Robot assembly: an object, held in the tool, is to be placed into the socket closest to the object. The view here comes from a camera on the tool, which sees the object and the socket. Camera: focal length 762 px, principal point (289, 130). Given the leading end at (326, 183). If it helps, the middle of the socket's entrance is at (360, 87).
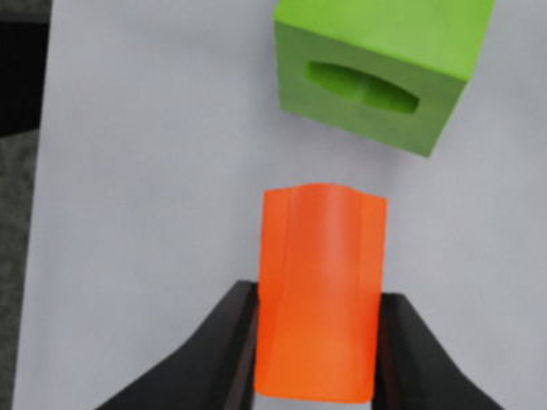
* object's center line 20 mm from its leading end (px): (319, 286)
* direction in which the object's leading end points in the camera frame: [0.07, -1.00, 0.07]
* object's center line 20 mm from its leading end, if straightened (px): (291, 279)
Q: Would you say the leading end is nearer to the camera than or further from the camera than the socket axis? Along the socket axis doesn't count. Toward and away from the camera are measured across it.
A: nearer
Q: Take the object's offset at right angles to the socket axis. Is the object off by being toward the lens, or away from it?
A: Toward the lens, 8.6 mm.
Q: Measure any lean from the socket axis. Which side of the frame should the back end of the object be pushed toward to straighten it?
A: Left
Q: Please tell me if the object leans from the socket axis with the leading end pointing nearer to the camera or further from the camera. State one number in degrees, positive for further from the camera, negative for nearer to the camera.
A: -15
